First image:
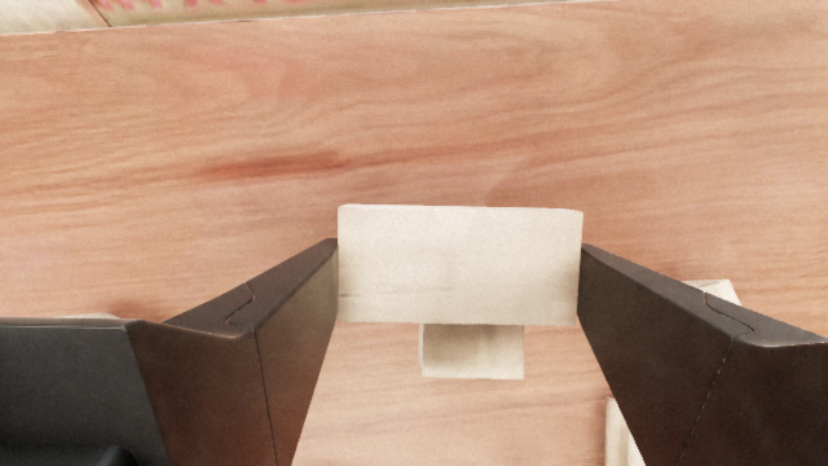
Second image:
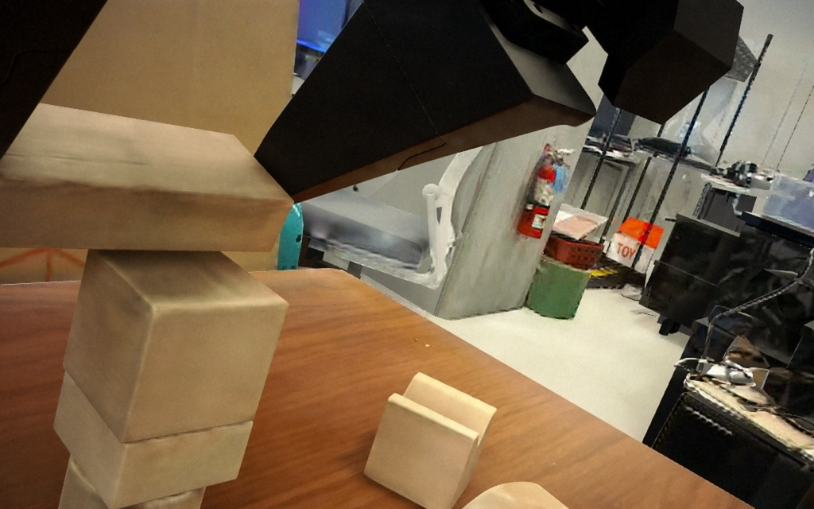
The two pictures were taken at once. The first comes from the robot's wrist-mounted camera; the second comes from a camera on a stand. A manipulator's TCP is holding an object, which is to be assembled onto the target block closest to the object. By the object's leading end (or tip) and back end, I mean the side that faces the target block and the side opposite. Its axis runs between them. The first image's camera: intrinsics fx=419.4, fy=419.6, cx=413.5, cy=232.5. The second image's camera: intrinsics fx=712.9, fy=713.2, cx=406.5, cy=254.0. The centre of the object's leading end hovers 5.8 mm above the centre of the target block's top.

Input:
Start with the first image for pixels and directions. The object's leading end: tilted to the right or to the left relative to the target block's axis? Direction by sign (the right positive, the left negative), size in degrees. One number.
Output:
1
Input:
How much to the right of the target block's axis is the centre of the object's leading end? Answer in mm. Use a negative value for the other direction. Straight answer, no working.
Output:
-6.3
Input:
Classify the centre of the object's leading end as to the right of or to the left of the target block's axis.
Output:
left
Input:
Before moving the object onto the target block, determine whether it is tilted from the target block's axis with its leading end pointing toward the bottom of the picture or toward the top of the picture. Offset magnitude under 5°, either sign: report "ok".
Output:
up
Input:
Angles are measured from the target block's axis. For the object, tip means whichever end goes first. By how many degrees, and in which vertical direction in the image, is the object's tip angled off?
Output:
14° up
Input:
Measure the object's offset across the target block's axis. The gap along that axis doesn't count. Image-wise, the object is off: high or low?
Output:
High
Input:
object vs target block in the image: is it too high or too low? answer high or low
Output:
high
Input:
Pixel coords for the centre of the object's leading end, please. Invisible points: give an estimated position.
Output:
(453, 257)
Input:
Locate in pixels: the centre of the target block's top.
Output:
(473, 327)
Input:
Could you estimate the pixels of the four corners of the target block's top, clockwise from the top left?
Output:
(422, 274), (524, 276), (526, 381), (420, 379)
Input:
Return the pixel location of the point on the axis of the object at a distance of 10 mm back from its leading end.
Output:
(457, 264)
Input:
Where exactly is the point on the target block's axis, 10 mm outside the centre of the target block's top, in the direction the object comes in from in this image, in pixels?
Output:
(480, 330)
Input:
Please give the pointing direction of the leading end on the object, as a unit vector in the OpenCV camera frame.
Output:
[-0.01, -0.12, 0.99]
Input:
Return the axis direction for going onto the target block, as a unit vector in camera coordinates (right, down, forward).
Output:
[-0.02, 0.12, 0.99]
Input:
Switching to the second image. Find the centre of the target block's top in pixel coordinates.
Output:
(190, 273)
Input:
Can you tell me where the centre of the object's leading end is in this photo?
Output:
(121, 209)
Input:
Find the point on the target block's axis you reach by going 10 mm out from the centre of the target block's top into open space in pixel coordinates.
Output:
(202, 227)
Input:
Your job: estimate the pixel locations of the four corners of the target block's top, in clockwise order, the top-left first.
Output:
(84, 242), (215, 246), (292, 303), (156, 308)
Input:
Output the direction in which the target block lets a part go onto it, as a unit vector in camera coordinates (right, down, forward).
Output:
[-0.31, 0.92, 0.24]
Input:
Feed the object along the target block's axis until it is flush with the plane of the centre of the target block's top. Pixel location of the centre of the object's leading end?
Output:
(115, 235)
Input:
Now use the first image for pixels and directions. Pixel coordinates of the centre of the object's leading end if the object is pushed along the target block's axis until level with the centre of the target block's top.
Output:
(451, 259)
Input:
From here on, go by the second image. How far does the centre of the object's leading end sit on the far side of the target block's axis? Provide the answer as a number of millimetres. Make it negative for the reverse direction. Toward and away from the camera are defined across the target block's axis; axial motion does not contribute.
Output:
13.2
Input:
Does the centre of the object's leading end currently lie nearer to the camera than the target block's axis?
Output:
no
